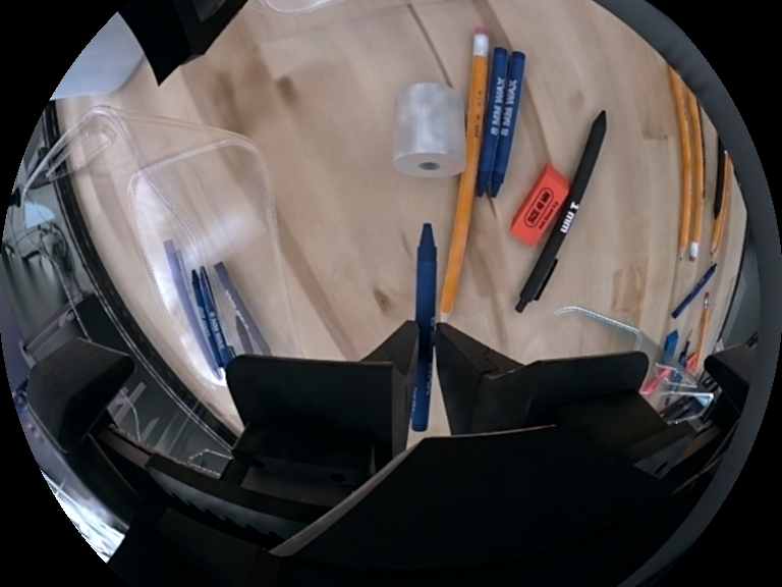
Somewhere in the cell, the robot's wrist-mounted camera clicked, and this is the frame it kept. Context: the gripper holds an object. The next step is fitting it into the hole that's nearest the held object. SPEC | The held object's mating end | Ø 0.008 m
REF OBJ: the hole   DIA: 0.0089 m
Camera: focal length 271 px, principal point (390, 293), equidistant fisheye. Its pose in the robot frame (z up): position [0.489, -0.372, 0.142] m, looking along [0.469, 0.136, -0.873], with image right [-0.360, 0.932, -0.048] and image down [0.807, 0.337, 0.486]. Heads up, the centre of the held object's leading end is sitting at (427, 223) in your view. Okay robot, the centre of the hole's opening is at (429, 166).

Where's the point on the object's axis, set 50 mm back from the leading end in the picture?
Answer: (423, 349)

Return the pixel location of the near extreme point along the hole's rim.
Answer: (429, 162)

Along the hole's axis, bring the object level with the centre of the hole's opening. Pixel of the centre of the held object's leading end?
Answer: (428, 168)

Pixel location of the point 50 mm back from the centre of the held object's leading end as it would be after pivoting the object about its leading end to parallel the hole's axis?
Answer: (421, 349)

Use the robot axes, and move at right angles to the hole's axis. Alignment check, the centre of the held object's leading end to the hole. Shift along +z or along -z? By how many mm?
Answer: +z, 1.9 mm

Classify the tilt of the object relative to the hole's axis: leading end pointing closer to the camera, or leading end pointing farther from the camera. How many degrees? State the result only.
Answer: 0°

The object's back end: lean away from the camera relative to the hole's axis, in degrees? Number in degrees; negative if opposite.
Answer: 0

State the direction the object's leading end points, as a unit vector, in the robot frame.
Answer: [-0.86, -0.34, -0.38]

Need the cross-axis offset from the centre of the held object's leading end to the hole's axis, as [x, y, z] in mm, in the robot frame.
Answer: [-0.8, 0.0, 1.9]

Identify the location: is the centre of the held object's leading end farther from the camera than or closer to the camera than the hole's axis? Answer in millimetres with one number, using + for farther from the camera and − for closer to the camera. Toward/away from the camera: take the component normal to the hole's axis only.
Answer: 2.0

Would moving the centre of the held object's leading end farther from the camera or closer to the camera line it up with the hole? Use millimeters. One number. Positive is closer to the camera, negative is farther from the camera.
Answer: 2.0

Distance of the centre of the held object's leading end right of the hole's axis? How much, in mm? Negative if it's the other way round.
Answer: -0.5

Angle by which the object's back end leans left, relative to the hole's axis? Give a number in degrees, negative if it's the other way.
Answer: -1

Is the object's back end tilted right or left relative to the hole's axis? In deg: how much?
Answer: right, 1°
